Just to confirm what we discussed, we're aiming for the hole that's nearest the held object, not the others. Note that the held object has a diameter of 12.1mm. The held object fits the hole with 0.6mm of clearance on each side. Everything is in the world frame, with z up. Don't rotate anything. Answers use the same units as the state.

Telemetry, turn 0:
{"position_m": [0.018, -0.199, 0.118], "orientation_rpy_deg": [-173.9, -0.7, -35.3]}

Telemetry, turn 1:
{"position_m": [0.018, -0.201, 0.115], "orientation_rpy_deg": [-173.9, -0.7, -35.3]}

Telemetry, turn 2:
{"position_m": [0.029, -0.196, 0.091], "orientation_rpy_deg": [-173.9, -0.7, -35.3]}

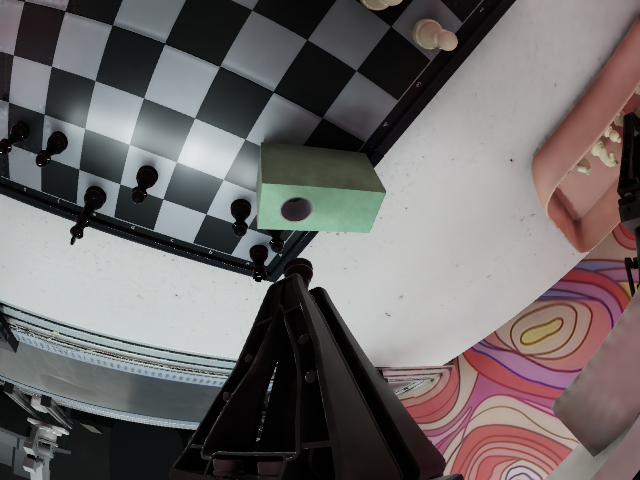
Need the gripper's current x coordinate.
0.029 m
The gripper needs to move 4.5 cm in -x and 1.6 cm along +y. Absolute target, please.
[-0.016, -0.180, 0.091]
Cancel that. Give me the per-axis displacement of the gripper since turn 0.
[0.011, 0.003, -0.027]
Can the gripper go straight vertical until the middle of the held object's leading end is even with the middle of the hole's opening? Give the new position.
[0.029, -0.196, 0.067]
